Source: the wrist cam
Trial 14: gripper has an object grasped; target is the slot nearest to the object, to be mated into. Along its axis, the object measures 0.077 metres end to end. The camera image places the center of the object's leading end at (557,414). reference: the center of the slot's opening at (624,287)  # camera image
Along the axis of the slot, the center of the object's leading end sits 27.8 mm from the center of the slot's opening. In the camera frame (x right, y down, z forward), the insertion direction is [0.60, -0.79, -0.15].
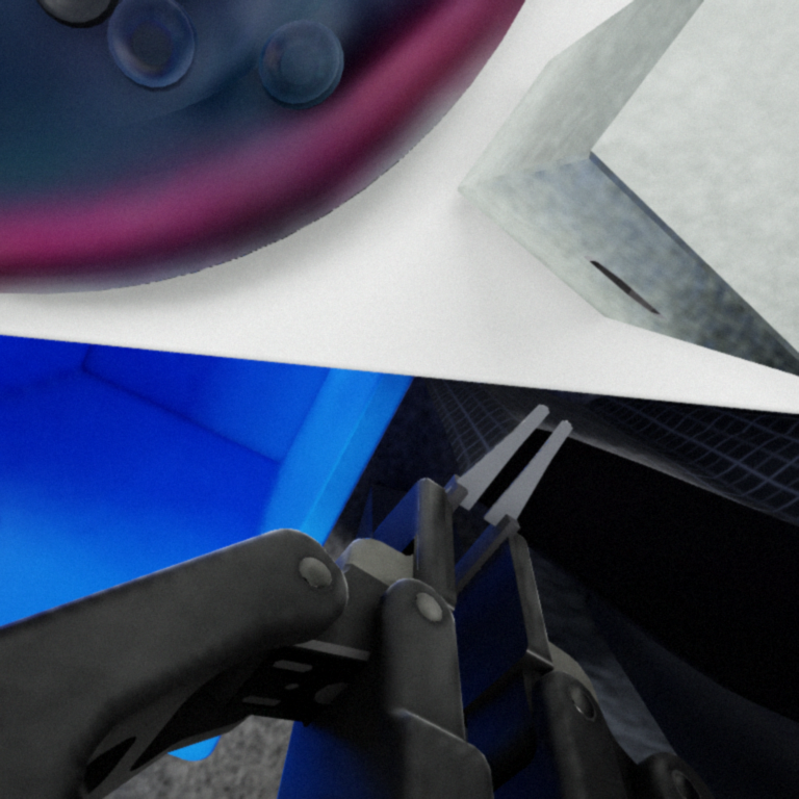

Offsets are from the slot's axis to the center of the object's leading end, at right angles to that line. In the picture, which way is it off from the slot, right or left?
right
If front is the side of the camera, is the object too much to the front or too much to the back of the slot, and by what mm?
Too much to the back, 2.4 mm.
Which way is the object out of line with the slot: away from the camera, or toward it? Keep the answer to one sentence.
It is out of line away from the camera.
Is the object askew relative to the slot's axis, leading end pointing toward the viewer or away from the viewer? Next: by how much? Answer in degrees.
4 degrees toward
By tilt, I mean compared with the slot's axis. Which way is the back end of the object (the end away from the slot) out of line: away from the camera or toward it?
Away from the camera
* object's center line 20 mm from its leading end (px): (498,486)
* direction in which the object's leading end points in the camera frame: [0.58, -0.79, -0.21]
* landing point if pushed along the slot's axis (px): (646,305)
